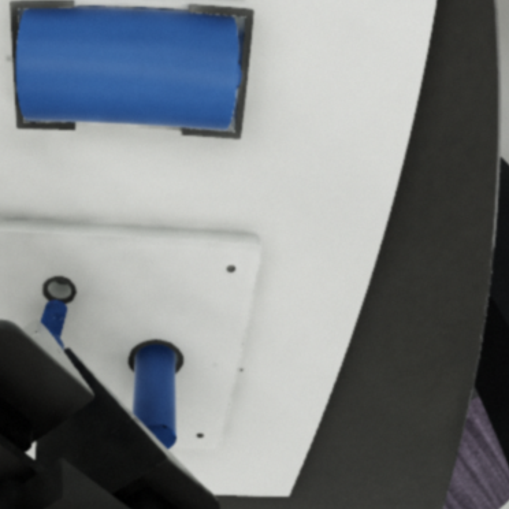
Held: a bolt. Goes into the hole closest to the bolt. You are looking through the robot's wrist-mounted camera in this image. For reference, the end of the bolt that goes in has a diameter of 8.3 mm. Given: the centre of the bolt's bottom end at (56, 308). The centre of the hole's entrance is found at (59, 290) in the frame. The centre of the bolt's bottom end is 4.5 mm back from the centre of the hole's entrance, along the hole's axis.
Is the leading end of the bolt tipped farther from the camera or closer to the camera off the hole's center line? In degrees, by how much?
Closer, 1°
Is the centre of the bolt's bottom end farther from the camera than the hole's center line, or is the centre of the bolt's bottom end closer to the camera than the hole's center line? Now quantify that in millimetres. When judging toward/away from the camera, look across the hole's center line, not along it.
Farther, 4.8 mm
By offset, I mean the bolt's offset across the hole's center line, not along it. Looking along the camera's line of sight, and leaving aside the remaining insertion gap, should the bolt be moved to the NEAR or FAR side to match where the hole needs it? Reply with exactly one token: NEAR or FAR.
NEAR
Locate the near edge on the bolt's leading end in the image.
(58, 299)
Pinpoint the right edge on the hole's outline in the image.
(71, 293)
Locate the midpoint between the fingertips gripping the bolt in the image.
(49, 343)
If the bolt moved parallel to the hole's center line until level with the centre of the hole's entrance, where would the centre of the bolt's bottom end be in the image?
(58, 300)
